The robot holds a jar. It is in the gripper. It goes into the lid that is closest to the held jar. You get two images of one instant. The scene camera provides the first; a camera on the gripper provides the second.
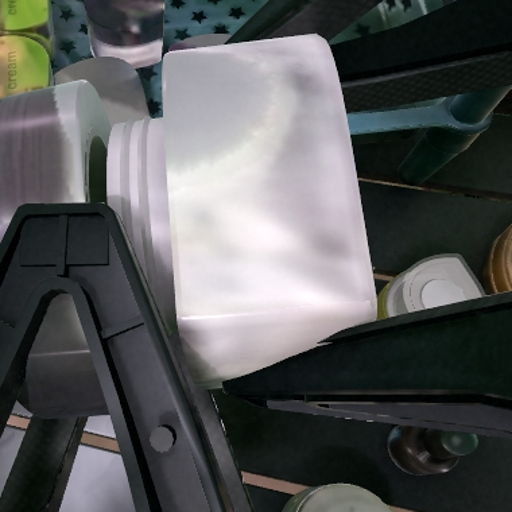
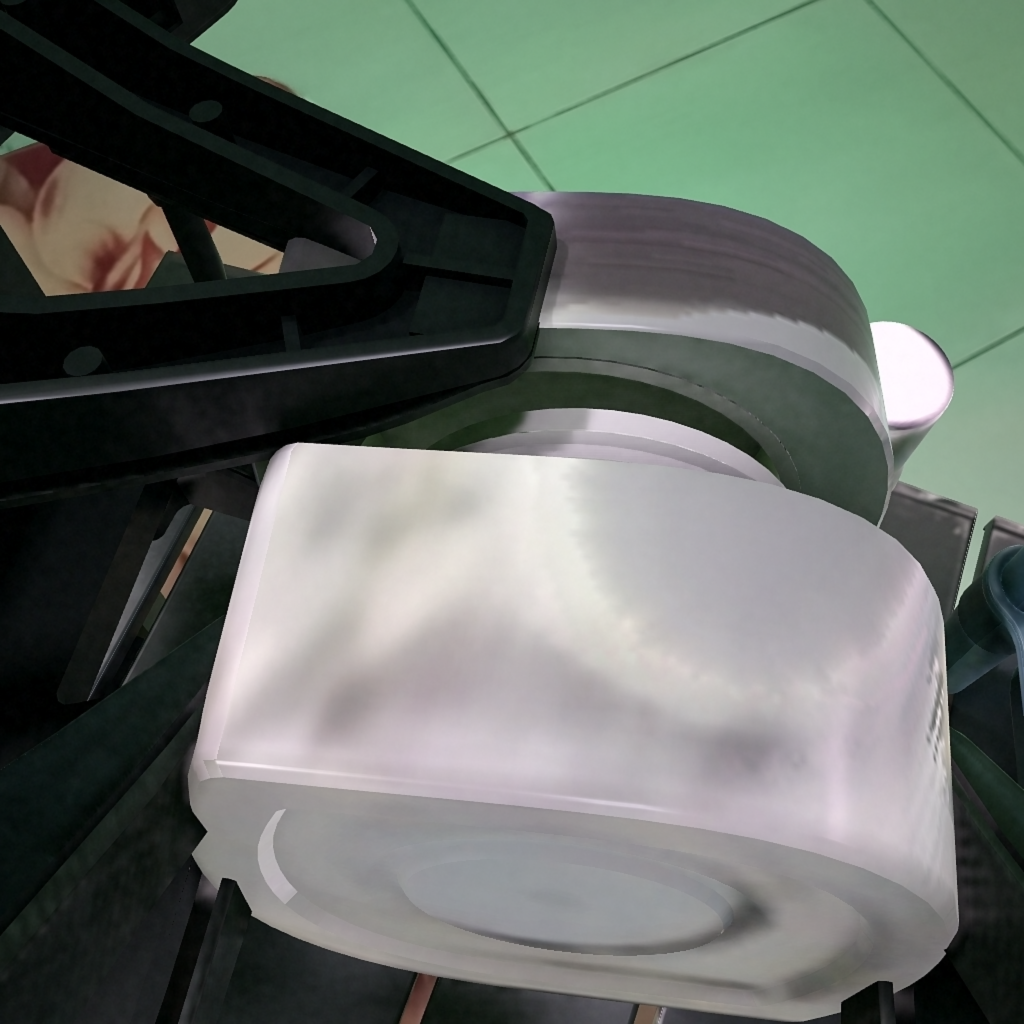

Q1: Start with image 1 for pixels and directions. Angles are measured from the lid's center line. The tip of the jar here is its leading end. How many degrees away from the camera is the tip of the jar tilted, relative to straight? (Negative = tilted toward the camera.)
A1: 2°
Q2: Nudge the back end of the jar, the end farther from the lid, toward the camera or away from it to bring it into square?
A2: Away from it
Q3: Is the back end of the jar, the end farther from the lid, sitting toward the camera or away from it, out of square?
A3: Toward the camera
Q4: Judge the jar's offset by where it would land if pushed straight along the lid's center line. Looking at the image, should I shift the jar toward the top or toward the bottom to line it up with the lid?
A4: Shift it toward the bottom of the image.
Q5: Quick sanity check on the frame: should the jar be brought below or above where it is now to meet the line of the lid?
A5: Below
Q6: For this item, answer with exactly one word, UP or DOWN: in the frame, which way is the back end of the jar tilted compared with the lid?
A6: DOWN
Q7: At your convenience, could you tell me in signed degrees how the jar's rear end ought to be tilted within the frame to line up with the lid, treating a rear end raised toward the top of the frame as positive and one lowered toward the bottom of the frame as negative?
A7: +3°
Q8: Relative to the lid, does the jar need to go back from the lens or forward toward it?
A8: Forward toward the lens, 1.1 mm.
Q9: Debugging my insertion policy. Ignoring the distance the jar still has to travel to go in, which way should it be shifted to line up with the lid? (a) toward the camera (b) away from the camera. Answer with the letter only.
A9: a
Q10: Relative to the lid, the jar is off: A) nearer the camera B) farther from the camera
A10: B
